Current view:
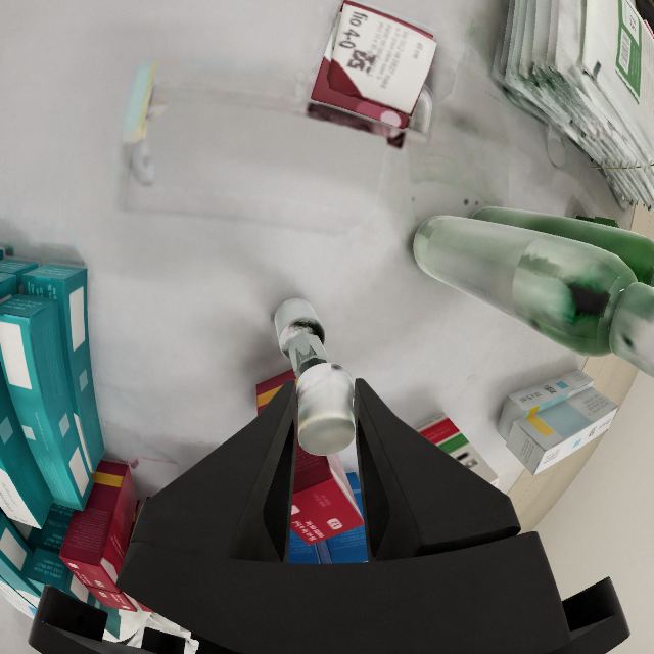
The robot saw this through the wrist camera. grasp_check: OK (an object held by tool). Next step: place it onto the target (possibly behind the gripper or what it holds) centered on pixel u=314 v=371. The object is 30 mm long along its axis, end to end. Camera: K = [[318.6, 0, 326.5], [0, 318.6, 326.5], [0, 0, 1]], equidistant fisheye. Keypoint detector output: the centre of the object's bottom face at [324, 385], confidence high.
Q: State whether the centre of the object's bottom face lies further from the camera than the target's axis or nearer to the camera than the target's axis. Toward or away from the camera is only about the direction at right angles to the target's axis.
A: Nearer

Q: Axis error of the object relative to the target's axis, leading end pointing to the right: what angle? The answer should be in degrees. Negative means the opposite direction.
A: 11

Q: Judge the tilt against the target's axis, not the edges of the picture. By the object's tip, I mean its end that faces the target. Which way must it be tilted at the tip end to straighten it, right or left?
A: left

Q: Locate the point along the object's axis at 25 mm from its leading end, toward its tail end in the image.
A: [326, 428]

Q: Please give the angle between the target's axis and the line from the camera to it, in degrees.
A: 32 deg

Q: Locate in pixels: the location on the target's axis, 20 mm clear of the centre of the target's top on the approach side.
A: [324, 397]

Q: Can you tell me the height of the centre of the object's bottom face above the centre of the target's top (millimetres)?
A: 17 mm

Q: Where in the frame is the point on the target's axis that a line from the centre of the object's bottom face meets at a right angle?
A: [322, 393]

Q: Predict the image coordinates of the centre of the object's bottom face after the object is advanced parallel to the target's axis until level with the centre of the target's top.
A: [316, 364]
